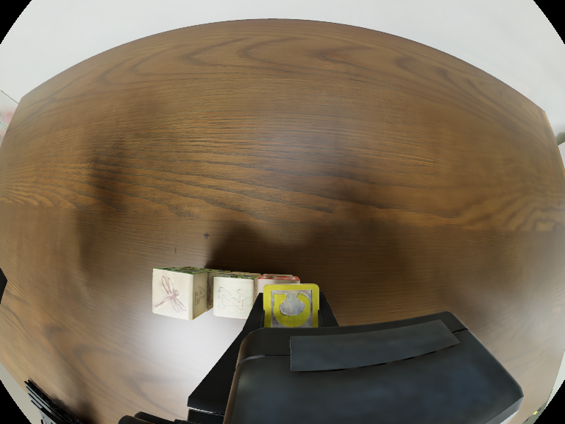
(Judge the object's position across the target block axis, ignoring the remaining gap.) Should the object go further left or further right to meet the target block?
left

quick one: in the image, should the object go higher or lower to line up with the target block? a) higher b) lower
a

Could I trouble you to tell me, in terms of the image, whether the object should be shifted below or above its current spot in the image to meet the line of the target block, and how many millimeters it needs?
Above, 2.0 mm

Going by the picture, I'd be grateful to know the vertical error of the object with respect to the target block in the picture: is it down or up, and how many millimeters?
Down, 2.0 mm

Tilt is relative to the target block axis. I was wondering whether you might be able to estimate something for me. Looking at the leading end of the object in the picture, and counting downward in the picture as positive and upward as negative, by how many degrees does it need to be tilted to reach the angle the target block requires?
-6°

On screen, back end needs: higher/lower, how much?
Lower, 6°

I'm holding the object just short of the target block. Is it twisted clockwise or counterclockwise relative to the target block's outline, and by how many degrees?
Counterclockwise, 3 degrees.

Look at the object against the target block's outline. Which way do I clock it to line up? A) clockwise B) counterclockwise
A
